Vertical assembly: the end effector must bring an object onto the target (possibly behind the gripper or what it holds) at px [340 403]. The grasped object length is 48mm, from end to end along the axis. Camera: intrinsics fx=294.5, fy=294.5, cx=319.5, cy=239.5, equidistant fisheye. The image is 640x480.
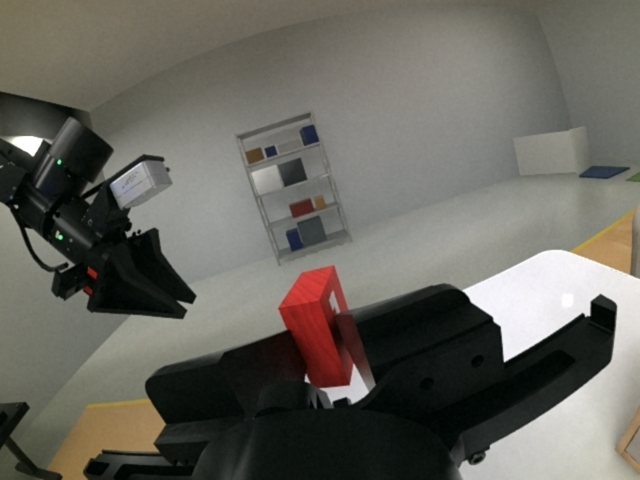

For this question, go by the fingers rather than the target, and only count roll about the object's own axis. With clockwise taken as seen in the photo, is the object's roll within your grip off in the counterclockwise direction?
No

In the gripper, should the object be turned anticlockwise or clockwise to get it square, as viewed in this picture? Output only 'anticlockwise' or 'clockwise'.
anticlockwise

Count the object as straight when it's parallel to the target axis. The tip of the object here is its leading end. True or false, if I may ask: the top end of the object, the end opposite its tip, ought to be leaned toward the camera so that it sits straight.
True

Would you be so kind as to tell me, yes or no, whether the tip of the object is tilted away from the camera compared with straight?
No

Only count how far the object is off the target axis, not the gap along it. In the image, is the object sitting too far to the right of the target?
Yes

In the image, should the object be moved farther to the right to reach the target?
No

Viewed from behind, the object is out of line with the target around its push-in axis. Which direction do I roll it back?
Counterclockwise

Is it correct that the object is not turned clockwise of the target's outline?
No
